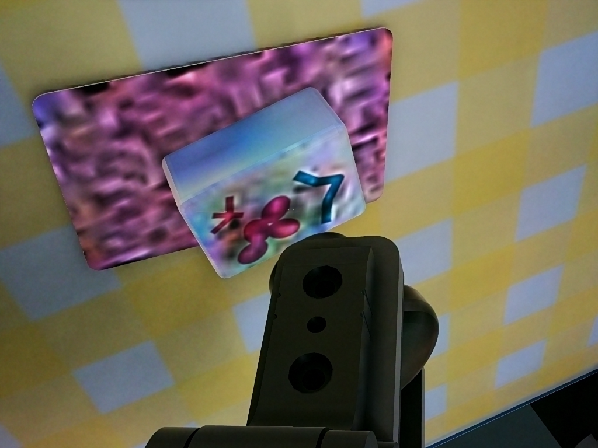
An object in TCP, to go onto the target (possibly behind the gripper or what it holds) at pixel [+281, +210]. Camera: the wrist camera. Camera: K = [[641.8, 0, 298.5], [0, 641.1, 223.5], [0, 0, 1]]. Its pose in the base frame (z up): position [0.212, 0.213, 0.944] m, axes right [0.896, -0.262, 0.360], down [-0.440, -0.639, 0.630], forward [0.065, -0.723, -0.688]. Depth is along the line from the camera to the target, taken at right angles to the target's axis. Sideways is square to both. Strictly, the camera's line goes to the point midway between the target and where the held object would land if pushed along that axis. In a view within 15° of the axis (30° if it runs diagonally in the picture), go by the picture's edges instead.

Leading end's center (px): (311, 268)
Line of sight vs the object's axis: 51 degrees
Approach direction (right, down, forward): [-0.36, -0.63, 0.69]
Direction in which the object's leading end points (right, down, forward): [-0.43, -0.60, 0.68]
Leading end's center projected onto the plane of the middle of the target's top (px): (278, 209)
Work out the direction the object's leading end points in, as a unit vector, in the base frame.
[-0.07, 0.00, -1.00]
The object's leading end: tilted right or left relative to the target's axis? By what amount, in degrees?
4 degrees left
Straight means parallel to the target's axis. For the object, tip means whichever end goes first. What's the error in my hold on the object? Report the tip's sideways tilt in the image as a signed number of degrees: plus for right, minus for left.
-4°
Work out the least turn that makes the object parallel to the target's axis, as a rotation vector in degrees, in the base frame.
[0, -4, 0]
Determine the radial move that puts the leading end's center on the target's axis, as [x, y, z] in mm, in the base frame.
[0.6, -0.6, 0.0]
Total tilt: 4 degrees
